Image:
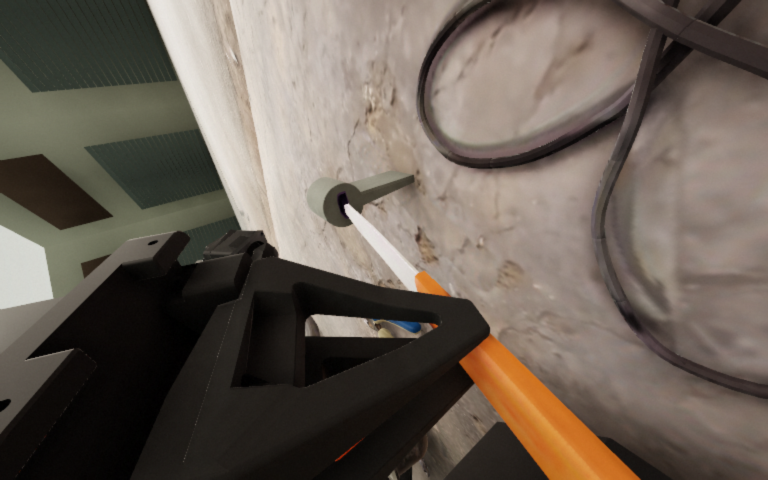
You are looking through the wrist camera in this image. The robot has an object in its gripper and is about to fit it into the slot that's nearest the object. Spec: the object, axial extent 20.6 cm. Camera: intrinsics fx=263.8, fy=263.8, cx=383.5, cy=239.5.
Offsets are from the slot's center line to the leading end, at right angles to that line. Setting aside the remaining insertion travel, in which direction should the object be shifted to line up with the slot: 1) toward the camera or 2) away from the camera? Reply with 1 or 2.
2
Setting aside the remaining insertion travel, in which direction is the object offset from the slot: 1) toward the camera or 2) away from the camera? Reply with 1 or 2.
1
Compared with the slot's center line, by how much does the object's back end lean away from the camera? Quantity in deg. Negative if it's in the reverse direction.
-3
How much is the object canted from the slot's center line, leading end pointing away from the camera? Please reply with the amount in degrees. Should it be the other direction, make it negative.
3
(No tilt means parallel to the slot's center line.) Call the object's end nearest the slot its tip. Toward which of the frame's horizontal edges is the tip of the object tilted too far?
Toward the top edge
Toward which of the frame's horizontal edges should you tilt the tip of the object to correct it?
Toward the bottom edge
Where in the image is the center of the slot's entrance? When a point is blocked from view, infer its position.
(344, 205)
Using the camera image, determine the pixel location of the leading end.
(345, 208)
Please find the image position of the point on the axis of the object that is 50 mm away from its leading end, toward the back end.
(372, 238)
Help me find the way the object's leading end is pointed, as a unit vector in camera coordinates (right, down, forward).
[-0.43, -0.45, 0.78]
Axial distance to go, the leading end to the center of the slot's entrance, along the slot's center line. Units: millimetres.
12.6 mm
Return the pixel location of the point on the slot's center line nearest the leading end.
(351, 209)
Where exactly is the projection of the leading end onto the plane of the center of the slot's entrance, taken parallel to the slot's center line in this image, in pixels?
(338, 205)
